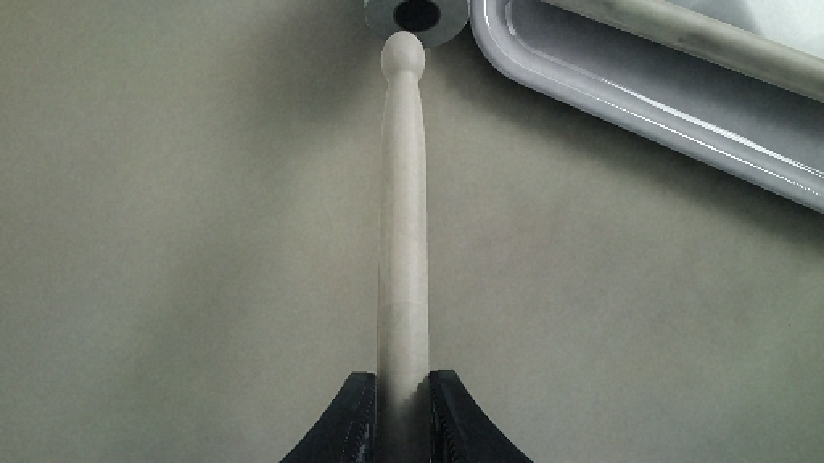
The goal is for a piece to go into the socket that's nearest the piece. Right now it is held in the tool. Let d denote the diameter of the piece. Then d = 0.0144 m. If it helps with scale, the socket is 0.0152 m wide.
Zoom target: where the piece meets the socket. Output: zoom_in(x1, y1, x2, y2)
zoom_in(310, 0, 510, 200)
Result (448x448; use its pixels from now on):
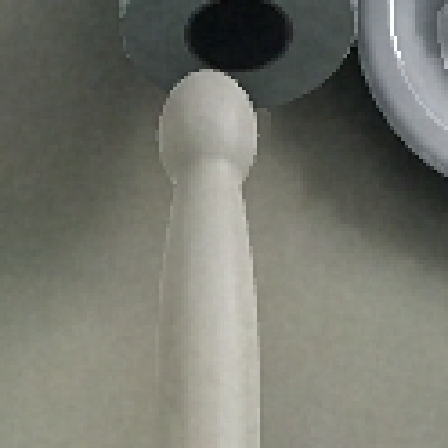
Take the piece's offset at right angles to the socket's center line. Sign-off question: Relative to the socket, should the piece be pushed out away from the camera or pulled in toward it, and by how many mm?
Out away from the camera, 3 mm
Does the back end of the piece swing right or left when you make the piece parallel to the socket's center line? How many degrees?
0 deg
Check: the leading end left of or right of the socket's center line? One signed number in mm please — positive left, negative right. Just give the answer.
5
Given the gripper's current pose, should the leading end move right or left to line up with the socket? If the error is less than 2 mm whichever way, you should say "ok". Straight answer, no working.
right
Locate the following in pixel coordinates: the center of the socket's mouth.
[238, 35]
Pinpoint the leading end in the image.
[207, 79]
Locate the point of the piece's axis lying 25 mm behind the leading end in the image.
[207, 229]
